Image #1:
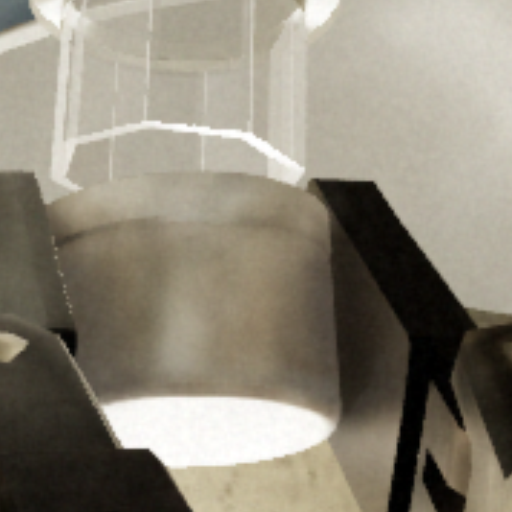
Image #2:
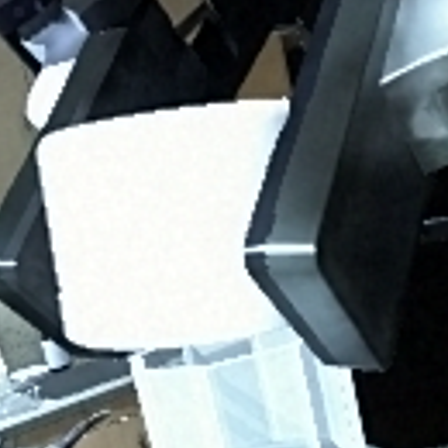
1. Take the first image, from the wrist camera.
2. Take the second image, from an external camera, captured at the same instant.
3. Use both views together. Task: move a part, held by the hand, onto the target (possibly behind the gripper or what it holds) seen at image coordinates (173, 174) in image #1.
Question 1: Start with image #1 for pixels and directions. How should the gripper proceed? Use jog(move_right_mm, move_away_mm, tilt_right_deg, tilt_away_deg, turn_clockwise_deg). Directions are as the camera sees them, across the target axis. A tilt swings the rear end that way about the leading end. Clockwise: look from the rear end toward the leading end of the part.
jog(-0.4, -4.7, -6, 1, 0)
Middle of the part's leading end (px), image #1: (174, 229)
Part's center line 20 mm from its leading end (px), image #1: (186, 418)
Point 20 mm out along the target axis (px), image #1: (164, 364)
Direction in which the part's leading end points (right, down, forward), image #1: [0.00, -0.89, 0.45]
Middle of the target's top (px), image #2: (230, 338)
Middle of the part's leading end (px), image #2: (207, 313)
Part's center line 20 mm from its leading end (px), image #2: (183, 133)
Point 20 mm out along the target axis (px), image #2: (190, 172)
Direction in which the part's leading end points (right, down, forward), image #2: [0.12, 0.97, 0.23]
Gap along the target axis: 4 mm
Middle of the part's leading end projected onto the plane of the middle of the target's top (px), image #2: (216, 349)
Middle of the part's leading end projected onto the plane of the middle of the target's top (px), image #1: (176, 191)

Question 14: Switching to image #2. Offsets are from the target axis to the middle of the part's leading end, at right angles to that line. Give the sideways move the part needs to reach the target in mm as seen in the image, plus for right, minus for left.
+2 mm

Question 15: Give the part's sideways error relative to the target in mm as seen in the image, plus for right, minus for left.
-2 mm
